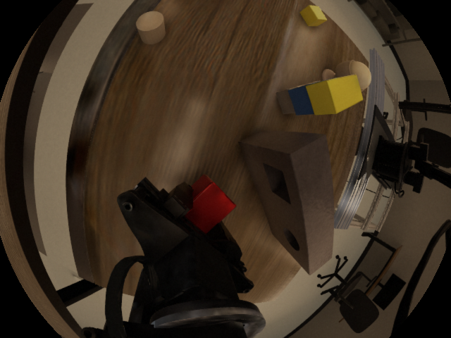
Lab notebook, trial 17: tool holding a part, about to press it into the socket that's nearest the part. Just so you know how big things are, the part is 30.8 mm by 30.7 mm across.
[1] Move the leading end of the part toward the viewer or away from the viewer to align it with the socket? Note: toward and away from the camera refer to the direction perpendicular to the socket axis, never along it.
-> toward
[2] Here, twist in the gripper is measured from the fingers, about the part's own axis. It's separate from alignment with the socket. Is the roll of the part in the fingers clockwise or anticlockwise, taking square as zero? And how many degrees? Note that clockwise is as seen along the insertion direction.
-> 5° clockwise
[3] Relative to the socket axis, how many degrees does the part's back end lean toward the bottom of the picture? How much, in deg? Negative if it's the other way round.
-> 17
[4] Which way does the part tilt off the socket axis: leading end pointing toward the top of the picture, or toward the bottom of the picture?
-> up
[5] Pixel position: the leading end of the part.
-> [220, 188]
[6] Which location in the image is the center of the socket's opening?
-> [276, 182]
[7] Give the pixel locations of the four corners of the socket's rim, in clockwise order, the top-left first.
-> [262, 162], [282, 171], [291, 204], [271, 191]
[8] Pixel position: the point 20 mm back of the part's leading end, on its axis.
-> [203, 204]
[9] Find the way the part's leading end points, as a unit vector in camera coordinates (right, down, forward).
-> [0.72, -0.68, 0.13]
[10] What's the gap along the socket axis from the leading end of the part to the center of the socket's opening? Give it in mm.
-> 44 mm
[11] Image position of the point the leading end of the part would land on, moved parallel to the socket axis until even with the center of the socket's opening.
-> [263, 166]
